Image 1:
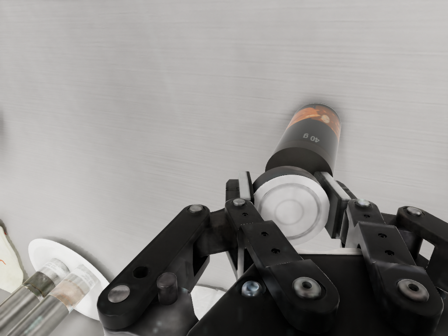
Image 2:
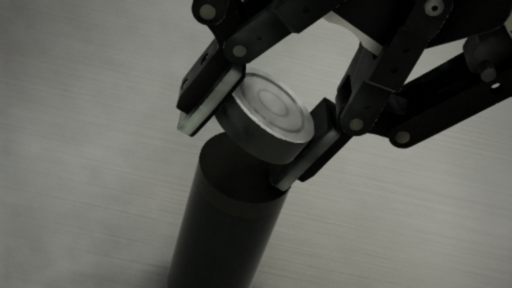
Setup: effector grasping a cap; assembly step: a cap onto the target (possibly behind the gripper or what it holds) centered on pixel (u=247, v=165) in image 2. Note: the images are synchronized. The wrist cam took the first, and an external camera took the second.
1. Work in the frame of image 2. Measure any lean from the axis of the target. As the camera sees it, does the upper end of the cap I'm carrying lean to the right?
Yes
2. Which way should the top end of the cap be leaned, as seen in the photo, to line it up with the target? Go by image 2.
Left
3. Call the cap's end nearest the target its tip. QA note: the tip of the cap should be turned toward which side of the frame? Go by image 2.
Right
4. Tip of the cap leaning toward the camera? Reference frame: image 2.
Yes
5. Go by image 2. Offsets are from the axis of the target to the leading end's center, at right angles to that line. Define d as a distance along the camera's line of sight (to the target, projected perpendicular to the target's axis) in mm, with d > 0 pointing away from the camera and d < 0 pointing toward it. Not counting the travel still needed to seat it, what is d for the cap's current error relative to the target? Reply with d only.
-1.4
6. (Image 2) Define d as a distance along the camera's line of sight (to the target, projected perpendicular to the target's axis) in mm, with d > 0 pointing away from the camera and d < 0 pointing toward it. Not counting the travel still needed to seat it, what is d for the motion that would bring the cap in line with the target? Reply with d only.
1.4
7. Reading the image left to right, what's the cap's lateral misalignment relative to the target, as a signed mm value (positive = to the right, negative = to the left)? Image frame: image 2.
-2.4 mm
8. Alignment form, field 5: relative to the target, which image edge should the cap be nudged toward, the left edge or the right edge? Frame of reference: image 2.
Right edge
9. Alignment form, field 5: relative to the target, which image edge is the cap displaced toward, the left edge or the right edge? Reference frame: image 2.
Left edge
